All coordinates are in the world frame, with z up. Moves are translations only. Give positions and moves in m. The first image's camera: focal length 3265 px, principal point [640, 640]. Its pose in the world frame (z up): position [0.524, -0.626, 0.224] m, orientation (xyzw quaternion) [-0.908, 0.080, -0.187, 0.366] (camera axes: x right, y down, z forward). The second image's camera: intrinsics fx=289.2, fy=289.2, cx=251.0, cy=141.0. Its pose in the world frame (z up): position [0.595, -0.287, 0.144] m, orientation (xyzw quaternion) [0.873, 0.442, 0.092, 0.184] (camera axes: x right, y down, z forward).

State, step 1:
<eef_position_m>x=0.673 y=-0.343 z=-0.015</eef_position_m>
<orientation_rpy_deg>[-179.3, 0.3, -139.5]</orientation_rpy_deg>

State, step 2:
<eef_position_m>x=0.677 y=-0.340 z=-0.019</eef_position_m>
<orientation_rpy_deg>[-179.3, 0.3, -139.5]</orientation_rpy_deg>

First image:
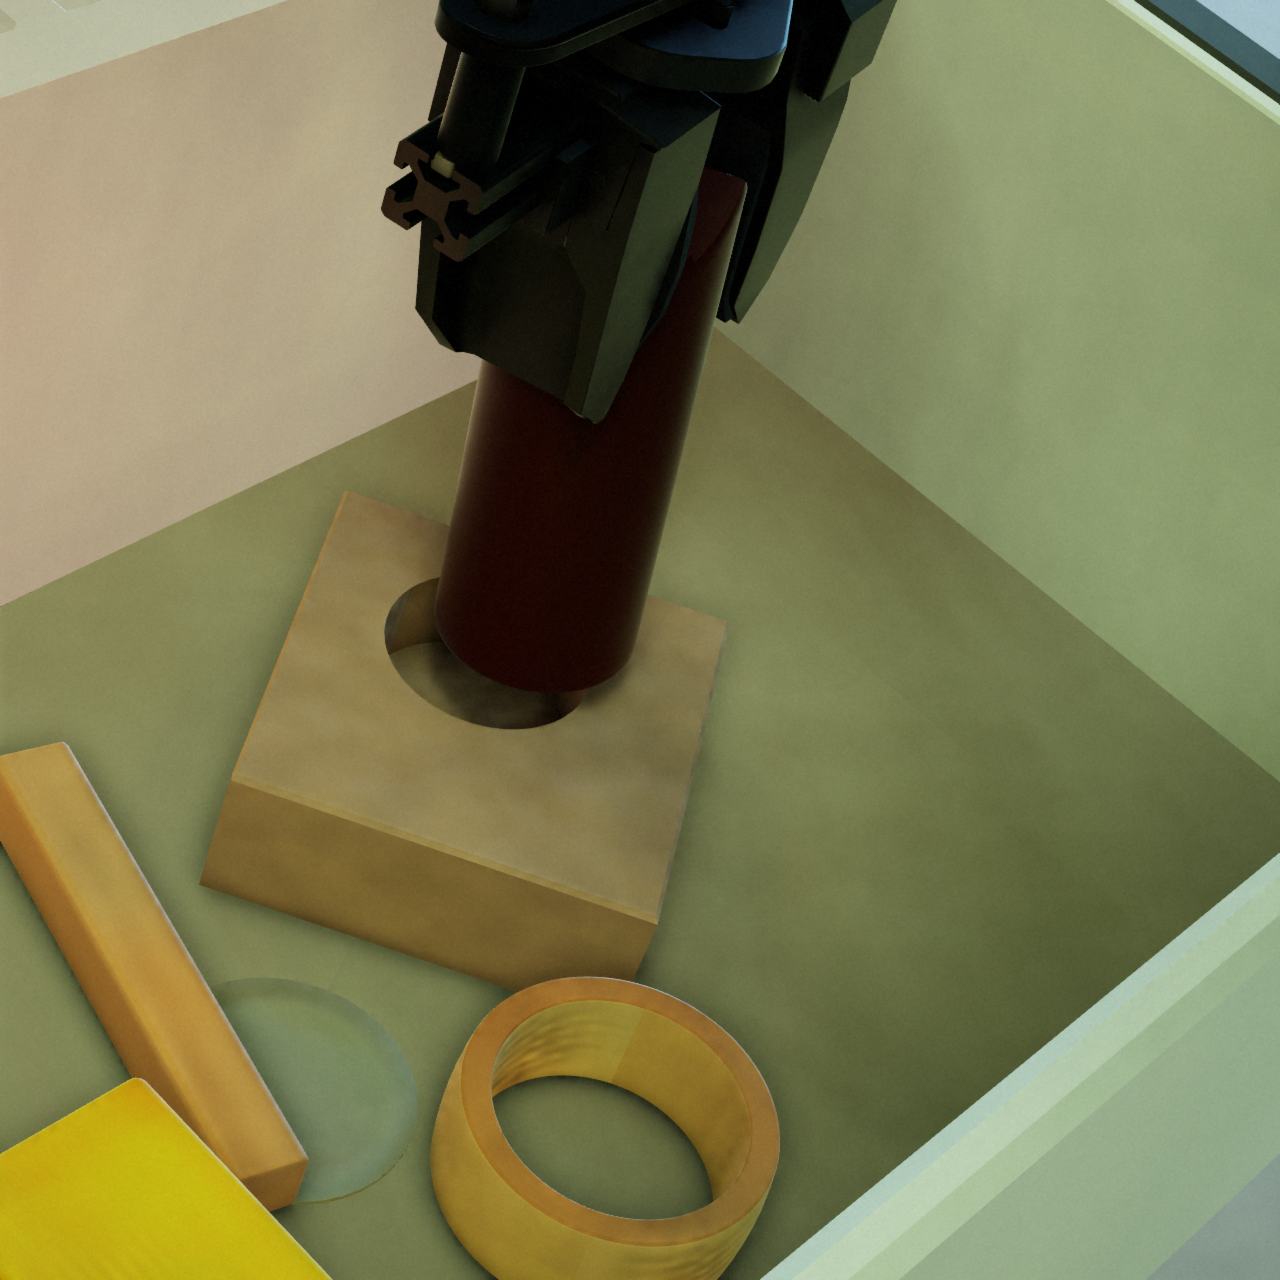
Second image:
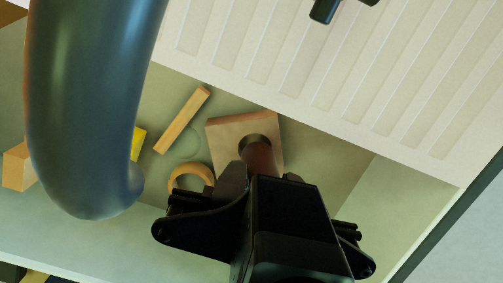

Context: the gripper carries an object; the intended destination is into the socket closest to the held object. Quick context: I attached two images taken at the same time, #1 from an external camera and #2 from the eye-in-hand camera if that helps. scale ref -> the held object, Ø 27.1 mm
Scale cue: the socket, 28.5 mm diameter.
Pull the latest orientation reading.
[-179.3, 0.3, -139.5]

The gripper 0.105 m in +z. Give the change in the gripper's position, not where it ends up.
x=0.000 y=0.000 z=0.105

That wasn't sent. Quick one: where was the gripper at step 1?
x=0.673 y=-0.343 z=-0.015

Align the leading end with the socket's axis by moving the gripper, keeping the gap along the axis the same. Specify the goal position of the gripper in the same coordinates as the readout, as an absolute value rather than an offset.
x=0.672 y=-0.339 z=-0.019
